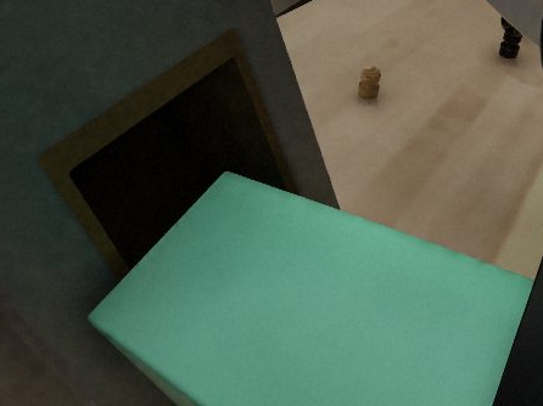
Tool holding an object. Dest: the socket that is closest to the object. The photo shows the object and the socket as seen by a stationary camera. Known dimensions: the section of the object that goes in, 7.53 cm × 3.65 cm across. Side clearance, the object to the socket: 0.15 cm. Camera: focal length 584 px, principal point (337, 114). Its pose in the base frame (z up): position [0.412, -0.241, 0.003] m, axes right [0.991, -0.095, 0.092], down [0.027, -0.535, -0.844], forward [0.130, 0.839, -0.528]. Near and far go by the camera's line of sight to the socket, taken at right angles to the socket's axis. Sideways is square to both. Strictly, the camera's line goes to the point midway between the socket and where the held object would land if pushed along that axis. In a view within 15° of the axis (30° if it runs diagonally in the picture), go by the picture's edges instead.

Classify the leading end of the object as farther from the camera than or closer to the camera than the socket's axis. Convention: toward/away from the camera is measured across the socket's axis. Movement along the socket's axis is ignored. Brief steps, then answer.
Leading end at (241, 339), socket at (232, 252)
Gap along the axis ≈ 4.3 mm
Pushed straight in, it lands at (228, 331)
Its miss has a component of 36.6 px farther from the camera
Scale that way ≈ 2.98 px/mm
Offset = 36.6 / 2.98 = 12.3 mm
=> Farther
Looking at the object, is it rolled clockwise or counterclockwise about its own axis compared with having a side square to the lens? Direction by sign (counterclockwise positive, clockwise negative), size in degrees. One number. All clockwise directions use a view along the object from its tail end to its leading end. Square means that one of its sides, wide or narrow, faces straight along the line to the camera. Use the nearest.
-12
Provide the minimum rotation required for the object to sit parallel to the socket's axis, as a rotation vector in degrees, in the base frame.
[0, 0, -1]
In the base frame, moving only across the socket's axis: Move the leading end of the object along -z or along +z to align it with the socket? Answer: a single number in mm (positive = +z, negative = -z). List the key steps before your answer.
Move down in the image ≈ -14.8 mm, along [-0.48, -0.67, -0.56]
Move farther from the camera ≈ -12.3 mm, along [0.55, 0.26, -0.79]
z: -14.8 × -0.56 + -12.3 × -0.79 = 18.0 mm
=> 18.0
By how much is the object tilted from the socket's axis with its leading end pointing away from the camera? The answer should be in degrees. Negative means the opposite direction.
-1
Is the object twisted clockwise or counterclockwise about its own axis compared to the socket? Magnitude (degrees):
Counterclockwise, 6 deg
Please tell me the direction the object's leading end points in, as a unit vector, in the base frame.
[-0.69, 0.68, -0.25]
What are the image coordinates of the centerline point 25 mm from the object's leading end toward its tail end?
(326, 391)
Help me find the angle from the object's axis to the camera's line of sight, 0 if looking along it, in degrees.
52 deg
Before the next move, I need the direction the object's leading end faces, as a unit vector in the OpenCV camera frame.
[-0.77, -0.18, 0.61]
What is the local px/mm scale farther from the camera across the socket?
3.1
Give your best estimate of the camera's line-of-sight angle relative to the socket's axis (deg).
47 deg
